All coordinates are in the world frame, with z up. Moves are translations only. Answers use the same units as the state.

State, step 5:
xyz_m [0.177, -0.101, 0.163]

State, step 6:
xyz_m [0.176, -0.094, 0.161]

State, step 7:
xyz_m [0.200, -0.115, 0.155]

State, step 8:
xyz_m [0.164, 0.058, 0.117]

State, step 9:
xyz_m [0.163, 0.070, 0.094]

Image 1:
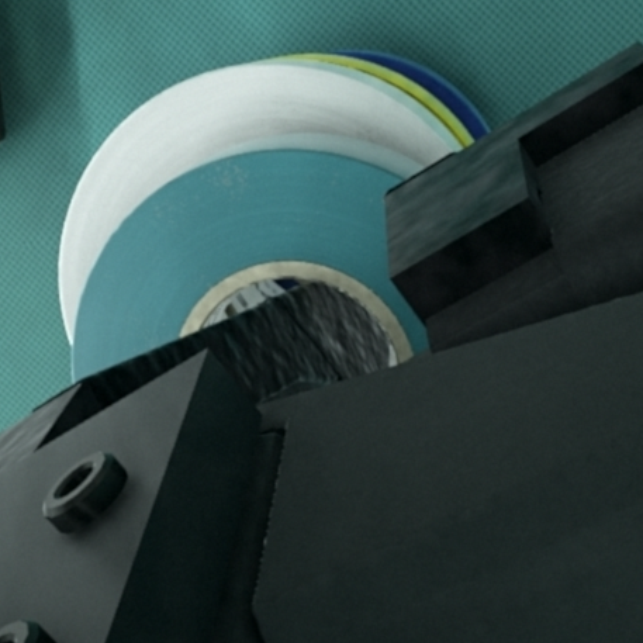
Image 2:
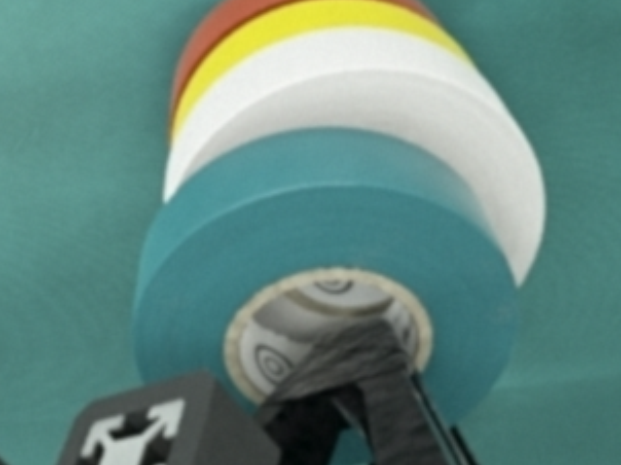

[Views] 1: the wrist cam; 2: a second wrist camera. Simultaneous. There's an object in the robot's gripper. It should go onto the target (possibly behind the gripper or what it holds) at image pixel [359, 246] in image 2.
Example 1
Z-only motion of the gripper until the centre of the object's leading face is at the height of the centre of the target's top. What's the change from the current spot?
[0.000, 0.000, -0.003]
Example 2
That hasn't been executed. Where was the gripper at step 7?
[0.200, -0.115, 0.155]
